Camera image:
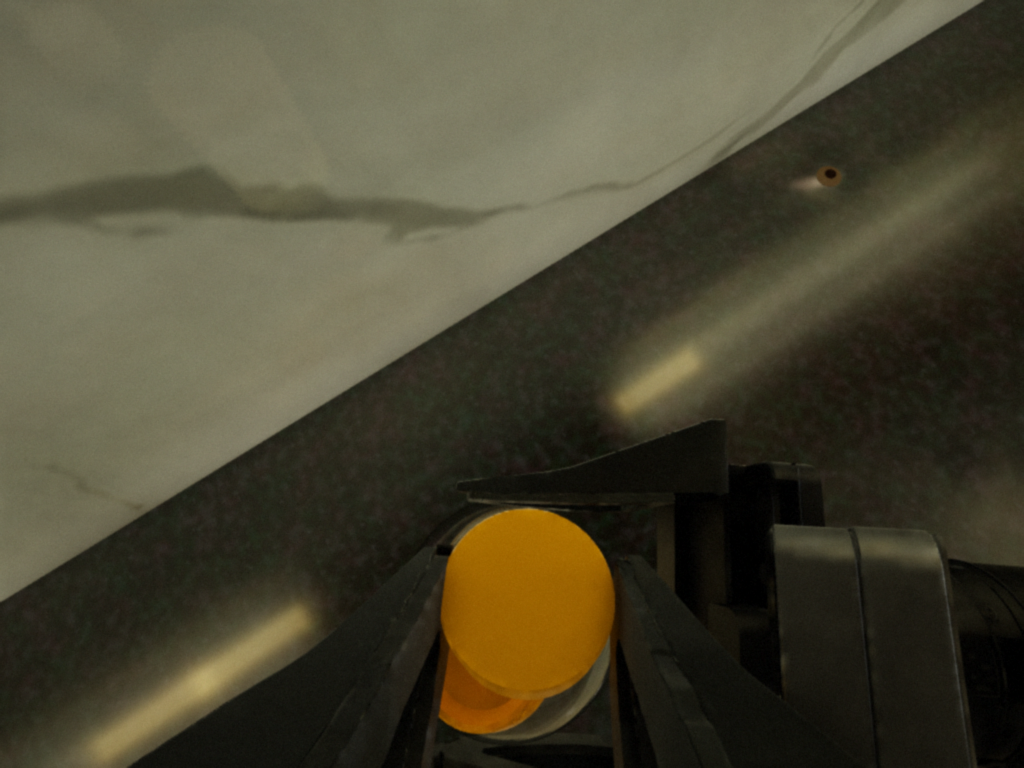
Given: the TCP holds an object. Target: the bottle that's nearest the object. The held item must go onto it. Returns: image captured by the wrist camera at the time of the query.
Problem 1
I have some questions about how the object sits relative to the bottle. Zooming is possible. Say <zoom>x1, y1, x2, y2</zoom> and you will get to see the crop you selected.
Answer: <zoom>330, 338, 760, 768</zoom>
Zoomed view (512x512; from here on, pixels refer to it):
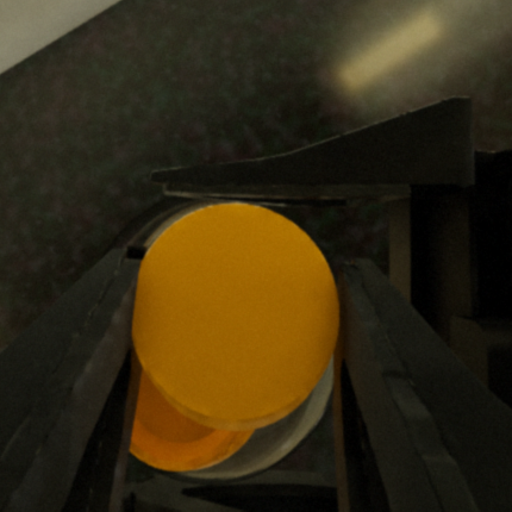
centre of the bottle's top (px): [177, 388]
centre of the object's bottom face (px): [234, 320]
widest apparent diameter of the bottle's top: 164 px
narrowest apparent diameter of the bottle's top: 146 px
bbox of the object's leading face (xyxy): [139, 226, 330, 431]
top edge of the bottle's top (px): [178, 308]
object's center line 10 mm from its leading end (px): [233, 306]
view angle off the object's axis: 10°
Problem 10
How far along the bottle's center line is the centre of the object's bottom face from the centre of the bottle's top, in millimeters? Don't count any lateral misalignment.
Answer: Can't tell exactly when looking along the axis: roughly 8 to 21 mm. A side view would settle it.
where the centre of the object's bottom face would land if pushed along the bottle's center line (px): [237, 311]
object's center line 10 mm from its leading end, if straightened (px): [231, 328]
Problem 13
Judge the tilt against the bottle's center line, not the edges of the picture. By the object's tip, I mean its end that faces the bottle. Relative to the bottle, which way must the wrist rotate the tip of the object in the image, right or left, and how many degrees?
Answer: Right, 2 degrees
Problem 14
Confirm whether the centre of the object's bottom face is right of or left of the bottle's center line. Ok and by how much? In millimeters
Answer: right, 10.3 mm
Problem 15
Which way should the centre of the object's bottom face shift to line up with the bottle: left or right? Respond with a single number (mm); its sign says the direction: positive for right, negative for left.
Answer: -10.3
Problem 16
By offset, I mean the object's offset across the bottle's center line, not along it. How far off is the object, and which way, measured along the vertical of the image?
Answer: 12.2 mm toward the top
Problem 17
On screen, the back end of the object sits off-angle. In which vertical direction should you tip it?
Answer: Down
